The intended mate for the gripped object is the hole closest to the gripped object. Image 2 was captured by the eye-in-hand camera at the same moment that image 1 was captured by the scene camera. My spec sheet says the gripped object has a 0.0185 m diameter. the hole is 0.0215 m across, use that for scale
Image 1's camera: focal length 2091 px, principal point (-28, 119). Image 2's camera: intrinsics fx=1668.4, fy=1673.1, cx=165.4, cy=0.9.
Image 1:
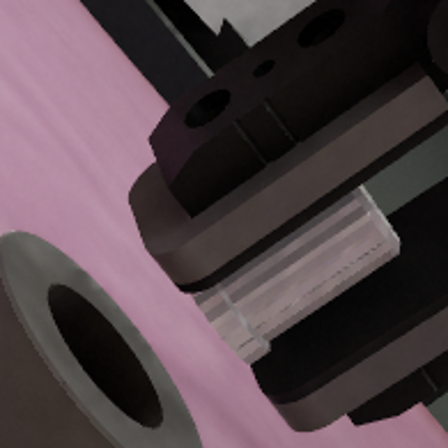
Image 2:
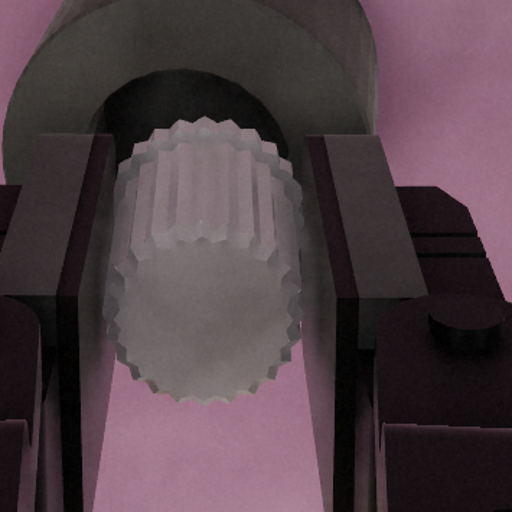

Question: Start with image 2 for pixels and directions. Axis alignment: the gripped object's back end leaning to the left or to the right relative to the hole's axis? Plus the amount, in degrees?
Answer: right, 5 deg
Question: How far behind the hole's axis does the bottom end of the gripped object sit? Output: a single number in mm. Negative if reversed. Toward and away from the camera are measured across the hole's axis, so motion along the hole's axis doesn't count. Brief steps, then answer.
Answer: Image 2: leading end at (205, 209), hole at (185, 167)
Image 1: leading end at (205, 301), hole at (105, 355)
Let g be the gap along the axis, d the offset away from image 2's camera, and s the offset to the right in image 2
s ≈ 3.0 mm
In image 2 it looks 3.3 mm out along the axis: 0.44 g + 0.9 d - 0.02 s = 3.3
In image 1 it looks 13.7 mm out along the axis: 0.96 g - 0.28 d + 0.07 s = 13.7
Solving: g = 13.3 mm, d = -2.7 mm
Answer: -2.7
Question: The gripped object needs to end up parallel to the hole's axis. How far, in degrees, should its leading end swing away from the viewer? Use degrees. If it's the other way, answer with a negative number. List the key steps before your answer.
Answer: If it were straight, the gripped object would be seen about 27° from end-on
It's seen about 22° from end-on
Its back end leans 27 - 22 = 5° toward the viewer, so its leading end points away from the viewer
Answer: -5
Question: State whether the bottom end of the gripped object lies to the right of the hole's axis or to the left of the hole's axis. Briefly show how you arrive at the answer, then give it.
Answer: Leading end at (205, 209), hole at (185, 167)
Gap along the axis ≈ 13.3 mm
Pushed straight in, it lands at (219, 151)
Its miss has a component of 29.3 px to the right
Scale that way ≈ 9.8 px/mm
Offset = 29.3 / 9.8 = 3.0 mm
Answer: right
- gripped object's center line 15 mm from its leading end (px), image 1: (307, 231)
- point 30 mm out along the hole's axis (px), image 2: (142, 315)
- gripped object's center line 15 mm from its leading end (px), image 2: (204, 276)
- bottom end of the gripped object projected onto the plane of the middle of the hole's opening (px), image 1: (122, 364)
